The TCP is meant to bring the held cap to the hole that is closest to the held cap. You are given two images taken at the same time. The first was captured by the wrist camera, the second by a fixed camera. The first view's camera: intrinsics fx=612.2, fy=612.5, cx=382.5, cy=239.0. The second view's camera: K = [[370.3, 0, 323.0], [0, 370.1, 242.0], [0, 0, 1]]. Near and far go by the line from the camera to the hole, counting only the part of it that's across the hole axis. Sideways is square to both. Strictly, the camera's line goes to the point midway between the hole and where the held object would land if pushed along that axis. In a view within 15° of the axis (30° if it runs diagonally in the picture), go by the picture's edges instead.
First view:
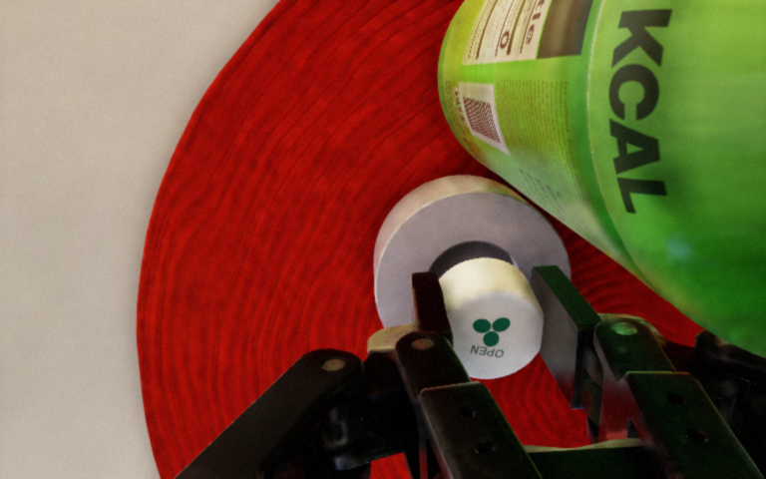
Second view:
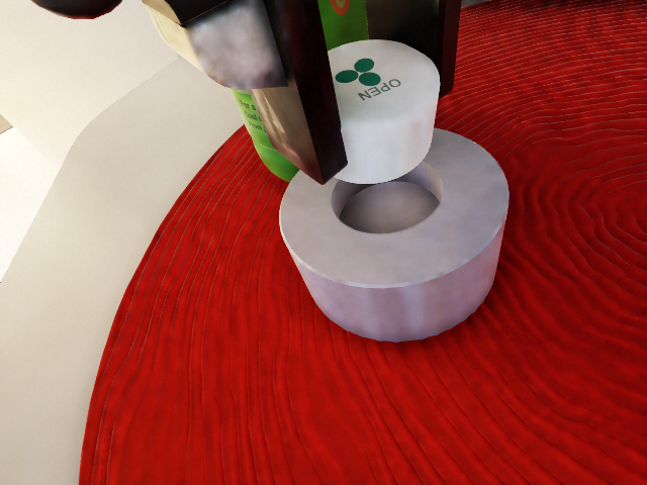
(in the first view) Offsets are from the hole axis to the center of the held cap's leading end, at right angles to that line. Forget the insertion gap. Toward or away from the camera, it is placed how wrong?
Too much toward the camera
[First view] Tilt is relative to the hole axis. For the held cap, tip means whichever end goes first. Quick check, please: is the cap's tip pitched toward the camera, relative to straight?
Yes
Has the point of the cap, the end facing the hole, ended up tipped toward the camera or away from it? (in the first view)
Toward the camera
